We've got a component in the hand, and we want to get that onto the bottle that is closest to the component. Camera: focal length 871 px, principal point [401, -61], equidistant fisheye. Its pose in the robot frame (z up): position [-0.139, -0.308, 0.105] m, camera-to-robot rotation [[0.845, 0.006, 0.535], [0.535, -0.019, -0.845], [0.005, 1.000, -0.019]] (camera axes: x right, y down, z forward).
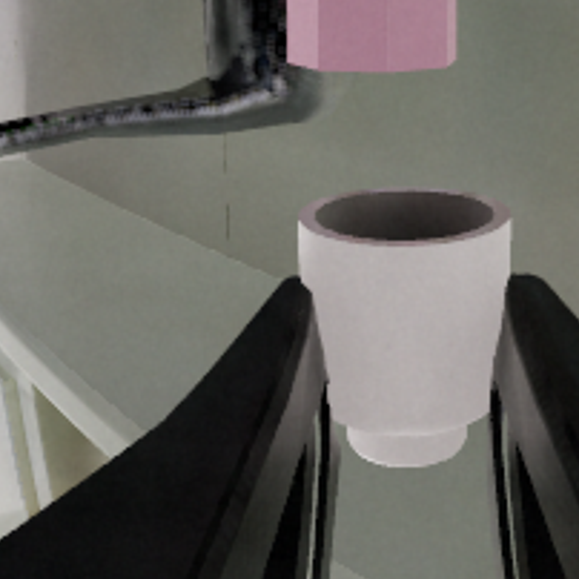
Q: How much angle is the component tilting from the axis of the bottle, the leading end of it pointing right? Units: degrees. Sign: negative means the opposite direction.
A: 0

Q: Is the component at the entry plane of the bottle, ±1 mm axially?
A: No
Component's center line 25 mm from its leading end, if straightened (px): [405, 407]

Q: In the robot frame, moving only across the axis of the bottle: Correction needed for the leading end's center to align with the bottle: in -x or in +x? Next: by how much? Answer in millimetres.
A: -x, 2.5 mm
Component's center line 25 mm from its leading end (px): [406, 409]

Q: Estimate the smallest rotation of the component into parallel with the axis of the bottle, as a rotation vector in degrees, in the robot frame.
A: [1, 0, 0]

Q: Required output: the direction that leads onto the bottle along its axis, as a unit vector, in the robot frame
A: [0.00, 0.00, -1.00]
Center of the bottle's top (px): [373, 61]
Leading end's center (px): [404, 213]

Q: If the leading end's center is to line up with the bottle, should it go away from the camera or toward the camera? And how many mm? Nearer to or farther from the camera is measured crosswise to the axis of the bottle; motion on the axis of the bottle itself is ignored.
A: Unclear from this view: somewhere between 2.0 mm toward and 9.0 mm away. I'd look again from closer, or from another side.
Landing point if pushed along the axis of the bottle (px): [403, 62]
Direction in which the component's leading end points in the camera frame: [-0.01, -1.00, 0.03]
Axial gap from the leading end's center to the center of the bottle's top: 17.1 mm
